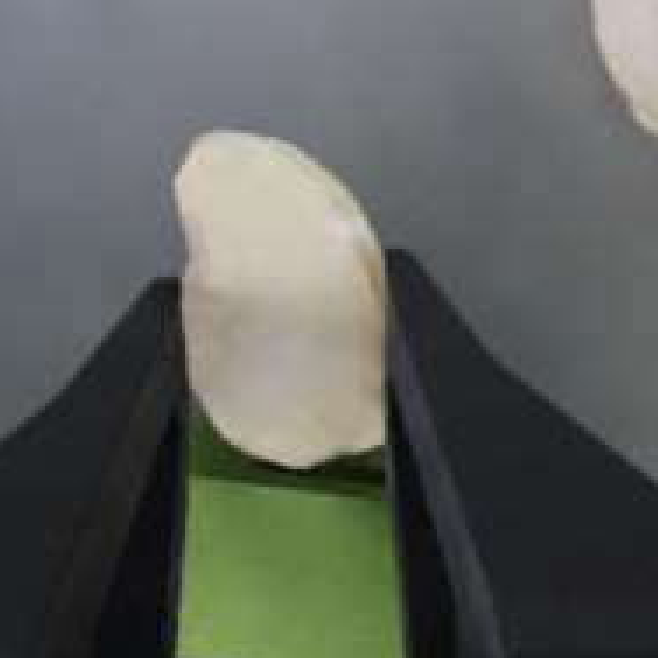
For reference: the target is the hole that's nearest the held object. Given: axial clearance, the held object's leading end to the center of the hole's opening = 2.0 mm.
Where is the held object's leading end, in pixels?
(311, 463)

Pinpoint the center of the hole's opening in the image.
(358, 474)

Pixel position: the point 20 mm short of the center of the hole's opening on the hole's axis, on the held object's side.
(367, 342)

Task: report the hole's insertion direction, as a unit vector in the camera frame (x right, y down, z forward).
[-0.06, 0.78, 0.63]

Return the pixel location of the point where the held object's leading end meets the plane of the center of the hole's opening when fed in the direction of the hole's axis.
(311, 476)

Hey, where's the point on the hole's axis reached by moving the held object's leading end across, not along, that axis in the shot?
(359, 461)

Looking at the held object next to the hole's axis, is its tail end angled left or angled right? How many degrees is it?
left, 9°

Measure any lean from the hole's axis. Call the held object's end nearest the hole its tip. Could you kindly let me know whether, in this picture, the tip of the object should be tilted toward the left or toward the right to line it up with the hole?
The tip should be tilted toward the left.

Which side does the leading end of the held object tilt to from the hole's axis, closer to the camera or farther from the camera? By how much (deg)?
farther, 6°

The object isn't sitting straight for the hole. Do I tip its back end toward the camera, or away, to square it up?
Away

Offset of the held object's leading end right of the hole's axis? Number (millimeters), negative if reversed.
-6

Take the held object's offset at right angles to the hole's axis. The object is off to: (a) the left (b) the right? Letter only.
a
